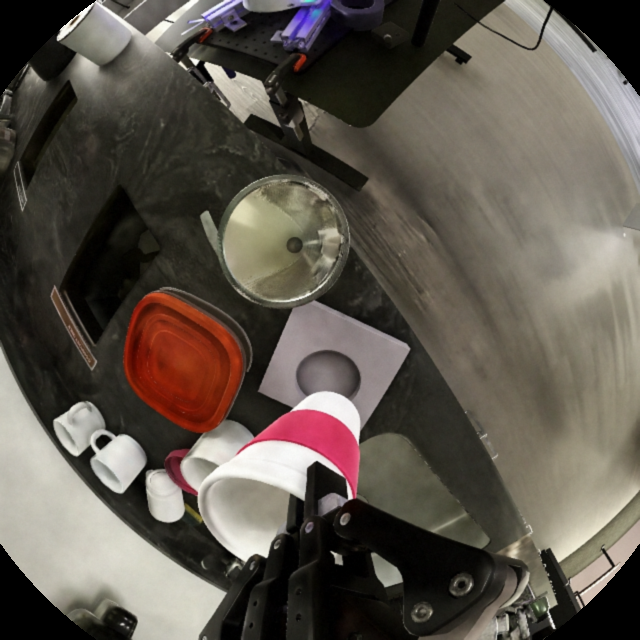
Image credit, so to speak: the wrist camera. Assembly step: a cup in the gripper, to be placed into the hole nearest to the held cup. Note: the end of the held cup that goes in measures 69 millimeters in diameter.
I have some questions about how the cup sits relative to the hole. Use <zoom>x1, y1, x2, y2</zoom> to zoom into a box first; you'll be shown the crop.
<zoom>180, 310, 500, 630</zoom>
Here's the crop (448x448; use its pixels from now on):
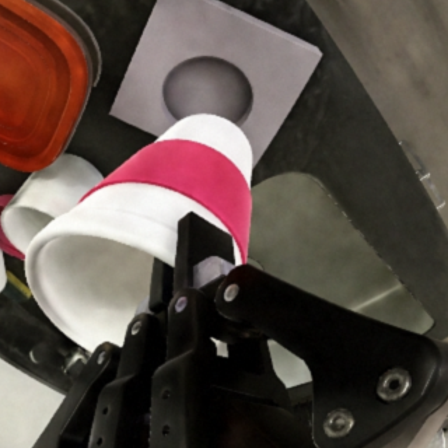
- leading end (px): (207, 155)
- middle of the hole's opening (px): (206, 99)
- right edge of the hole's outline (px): (252, 104)
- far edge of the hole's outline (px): (202, 139)
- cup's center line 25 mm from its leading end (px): (199, 170)
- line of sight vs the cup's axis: 27.8°
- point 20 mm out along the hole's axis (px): (204, 111)
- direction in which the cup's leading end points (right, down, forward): [0.24, -0.06, 0.97]
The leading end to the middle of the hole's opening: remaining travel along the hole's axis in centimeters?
Hard to tell from this far: about 3.20 to 6.30 cm. A closer look would settle it.
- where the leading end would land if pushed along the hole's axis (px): (209, 130)
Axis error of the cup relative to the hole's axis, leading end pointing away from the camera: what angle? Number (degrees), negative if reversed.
+8.1
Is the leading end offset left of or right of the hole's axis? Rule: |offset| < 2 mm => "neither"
right
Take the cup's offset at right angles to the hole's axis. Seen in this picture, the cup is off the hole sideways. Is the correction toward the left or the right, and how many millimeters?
Toward the left, 5.3 mm
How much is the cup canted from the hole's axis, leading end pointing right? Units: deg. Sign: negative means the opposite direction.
+9.9
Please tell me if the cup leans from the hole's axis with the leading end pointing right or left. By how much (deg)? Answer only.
right, 9.9°
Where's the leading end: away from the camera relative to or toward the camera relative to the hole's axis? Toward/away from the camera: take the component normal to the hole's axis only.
away
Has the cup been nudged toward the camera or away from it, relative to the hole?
Away from it
